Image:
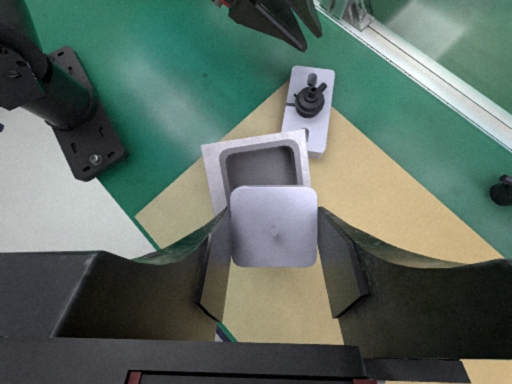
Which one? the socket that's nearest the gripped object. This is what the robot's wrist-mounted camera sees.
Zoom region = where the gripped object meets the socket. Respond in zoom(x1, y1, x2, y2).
zoom(140, 110, 380, 350)
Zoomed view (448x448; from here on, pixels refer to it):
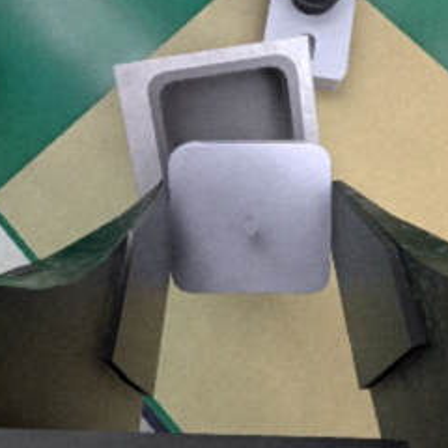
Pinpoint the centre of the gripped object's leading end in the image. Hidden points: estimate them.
(247, 206)
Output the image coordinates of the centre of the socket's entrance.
(229, 134)
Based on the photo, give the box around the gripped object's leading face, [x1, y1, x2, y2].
[176, 139, 318, 271]
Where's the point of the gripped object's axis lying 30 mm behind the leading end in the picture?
(250, 227)
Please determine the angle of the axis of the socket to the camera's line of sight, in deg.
8 degrees
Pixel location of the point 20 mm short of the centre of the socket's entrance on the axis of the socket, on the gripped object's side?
(231, 140)
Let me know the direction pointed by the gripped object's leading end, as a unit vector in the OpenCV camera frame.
[0.04, -0.08, 1.00]
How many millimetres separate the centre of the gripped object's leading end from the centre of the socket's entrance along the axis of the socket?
Hard to tell from nearly end-on: roughly 17 to 36 mm. A side view would help.
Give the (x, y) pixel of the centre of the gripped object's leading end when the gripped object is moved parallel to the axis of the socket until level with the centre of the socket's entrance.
(243, 189)
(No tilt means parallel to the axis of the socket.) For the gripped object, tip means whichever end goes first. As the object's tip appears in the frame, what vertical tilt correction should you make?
Tip tilted up
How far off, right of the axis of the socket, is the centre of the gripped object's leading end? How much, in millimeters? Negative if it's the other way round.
6.4
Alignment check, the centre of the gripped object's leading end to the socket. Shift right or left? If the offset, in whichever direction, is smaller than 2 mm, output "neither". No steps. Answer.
left
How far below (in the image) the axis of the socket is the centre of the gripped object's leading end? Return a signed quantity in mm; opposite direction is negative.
25.2
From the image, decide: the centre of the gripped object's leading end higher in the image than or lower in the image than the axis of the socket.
lower
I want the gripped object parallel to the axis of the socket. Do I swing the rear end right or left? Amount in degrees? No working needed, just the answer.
right, 2 degrees
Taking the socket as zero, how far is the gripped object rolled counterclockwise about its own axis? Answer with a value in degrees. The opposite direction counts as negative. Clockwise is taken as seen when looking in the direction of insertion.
-8
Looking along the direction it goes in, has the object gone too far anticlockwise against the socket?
No
